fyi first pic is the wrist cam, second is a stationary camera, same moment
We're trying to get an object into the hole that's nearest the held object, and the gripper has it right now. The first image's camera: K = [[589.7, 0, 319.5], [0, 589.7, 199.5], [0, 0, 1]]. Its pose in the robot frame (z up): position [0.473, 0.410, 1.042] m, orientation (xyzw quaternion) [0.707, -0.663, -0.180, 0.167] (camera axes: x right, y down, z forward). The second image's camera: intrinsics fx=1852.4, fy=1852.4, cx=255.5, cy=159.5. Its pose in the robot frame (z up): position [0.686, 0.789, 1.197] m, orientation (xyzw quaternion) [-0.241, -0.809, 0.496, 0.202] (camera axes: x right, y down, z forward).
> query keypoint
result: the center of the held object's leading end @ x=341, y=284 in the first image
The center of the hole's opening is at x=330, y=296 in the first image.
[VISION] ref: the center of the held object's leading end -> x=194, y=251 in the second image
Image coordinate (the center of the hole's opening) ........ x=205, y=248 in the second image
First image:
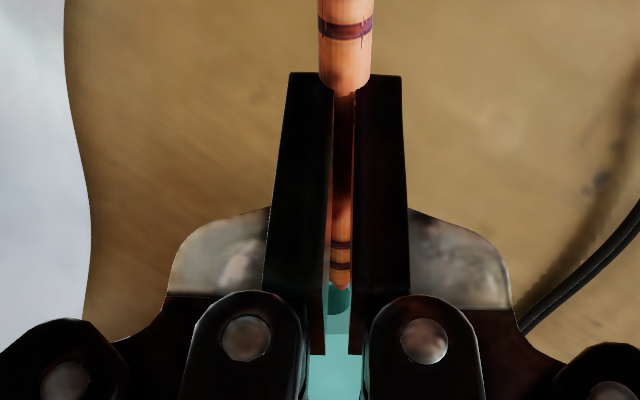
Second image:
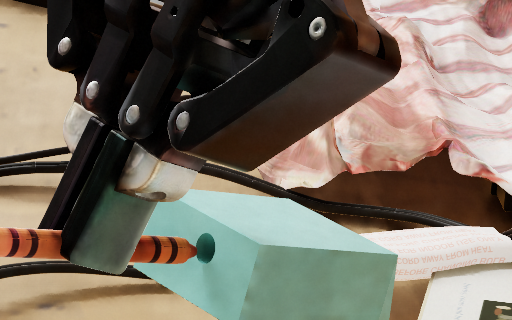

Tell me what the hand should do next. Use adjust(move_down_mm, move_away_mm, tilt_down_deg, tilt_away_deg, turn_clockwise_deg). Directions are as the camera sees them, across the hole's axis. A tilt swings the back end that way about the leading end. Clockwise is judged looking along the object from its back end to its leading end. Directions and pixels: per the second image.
adjust(-1.1, -2.6, -1, 3, 0)
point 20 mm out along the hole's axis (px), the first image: x=336, y=236
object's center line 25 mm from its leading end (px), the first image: x=342, y=205
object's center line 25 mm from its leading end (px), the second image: x=130, y=248
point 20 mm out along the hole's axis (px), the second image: x=152, y=244
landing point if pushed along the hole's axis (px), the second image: x=199, y=251
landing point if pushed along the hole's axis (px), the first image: x=340, y=289
